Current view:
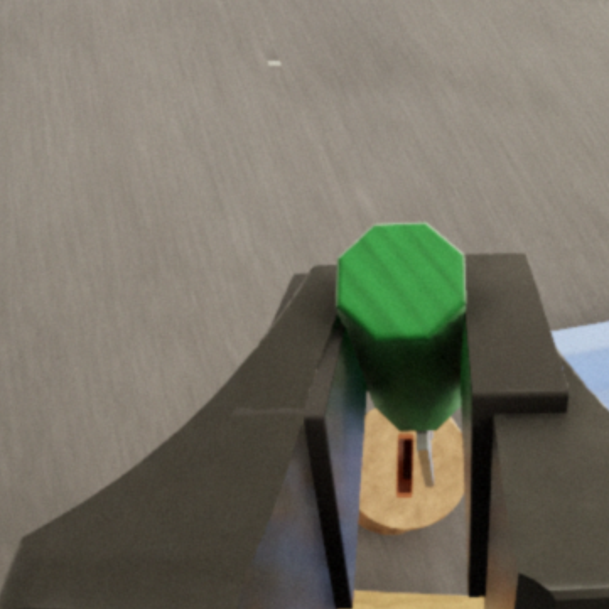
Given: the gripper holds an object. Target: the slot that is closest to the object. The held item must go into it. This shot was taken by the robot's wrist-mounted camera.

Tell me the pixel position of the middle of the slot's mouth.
[405, 466]

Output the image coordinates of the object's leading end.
[429, 459]

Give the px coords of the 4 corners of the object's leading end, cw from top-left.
[424, 433], [433, 432], [434, 487], [425, 487]

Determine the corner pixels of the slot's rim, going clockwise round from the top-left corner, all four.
[398, 438], [412, 439], [411, 493], [397, 492]

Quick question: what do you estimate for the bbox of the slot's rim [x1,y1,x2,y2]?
[397, 438, 412, 493]

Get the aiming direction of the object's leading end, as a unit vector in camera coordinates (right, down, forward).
[0.05, 0.28, 0.96]

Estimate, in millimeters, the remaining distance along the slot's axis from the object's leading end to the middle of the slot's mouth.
Unclear from nearly end-on: about 19 to 45 mm. A side view would settle it.

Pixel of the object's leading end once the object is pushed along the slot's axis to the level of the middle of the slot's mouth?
[430, 451]

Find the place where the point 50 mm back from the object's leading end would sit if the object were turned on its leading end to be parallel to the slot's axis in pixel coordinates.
[426, 480]

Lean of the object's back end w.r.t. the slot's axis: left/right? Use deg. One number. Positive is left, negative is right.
1

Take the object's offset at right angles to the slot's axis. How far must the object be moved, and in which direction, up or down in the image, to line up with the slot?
4.4 mm down

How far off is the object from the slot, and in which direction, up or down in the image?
4.4 mm up

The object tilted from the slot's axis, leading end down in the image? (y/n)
yes

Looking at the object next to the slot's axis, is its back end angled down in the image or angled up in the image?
up
